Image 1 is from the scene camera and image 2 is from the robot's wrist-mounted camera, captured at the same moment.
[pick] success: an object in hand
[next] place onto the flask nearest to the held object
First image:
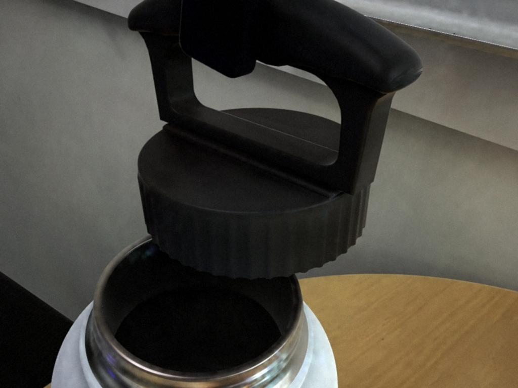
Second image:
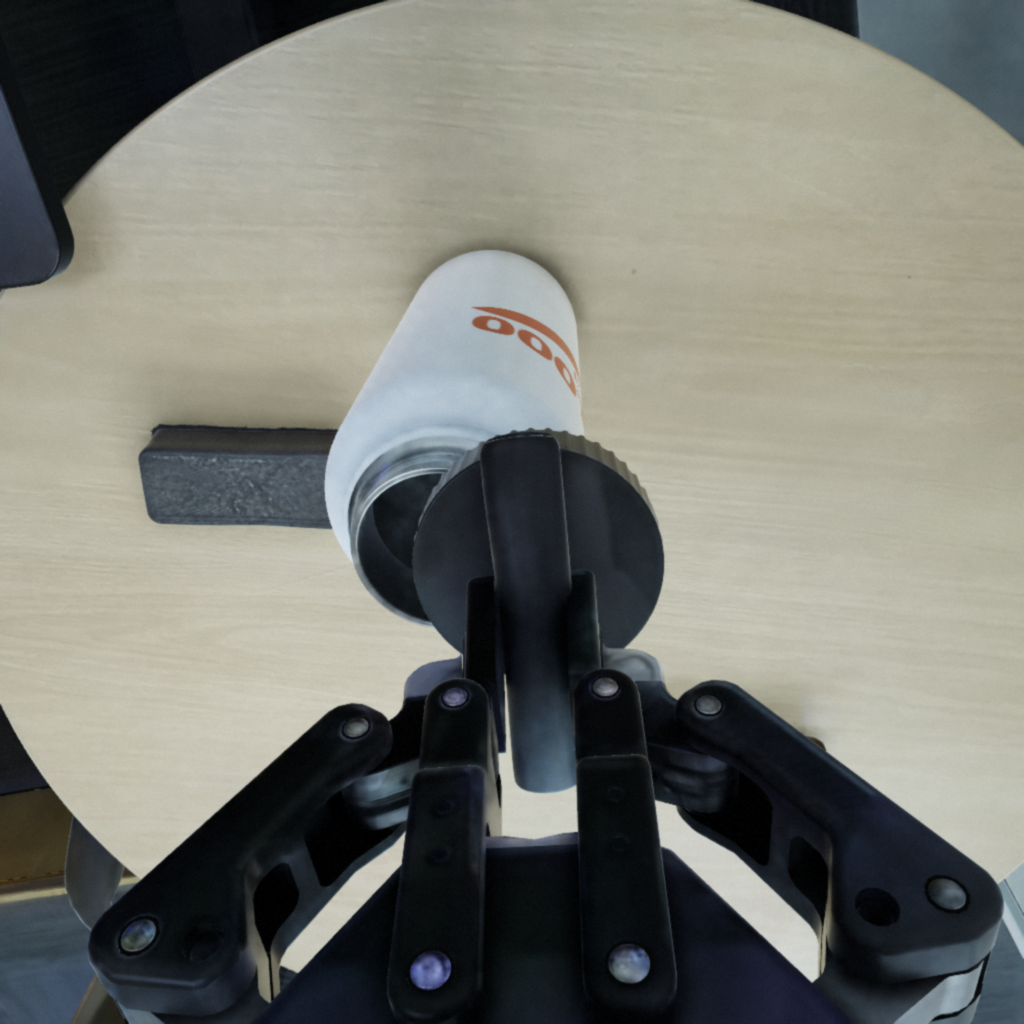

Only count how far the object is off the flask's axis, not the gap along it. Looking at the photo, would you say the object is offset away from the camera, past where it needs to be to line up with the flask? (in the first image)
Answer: Yes

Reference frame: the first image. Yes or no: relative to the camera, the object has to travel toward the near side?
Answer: Yes

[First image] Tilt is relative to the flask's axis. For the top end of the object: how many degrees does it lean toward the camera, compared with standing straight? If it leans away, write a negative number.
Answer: -6°

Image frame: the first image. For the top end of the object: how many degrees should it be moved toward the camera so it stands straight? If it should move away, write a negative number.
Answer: +6°

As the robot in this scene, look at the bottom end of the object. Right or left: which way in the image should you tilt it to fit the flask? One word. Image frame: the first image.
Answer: left

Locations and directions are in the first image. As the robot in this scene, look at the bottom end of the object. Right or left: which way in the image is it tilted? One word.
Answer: right
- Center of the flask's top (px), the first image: (199, 289)
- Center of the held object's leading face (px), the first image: (255, 208)
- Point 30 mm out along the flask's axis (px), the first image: (201, 206)
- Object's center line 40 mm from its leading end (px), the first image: (254, 86)
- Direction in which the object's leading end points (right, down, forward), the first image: [0.01, 0.86, 0.52]
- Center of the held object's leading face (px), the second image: (538, 541)
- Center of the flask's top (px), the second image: (443, 552)
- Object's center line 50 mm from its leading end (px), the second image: (536, 620)
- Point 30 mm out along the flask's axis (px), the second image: (431, 607)
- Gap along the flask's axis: 9.0 mm
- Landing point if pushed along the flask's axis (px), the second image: (539, 526)
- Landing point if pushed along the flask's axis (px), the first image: (253, 230)

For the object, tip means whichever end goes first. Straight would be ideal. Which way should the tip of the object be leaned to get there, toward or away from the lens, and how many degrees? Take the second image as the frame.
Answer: Toward the lens, 8°

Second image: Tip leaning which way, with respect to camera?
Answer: Away from the camera.
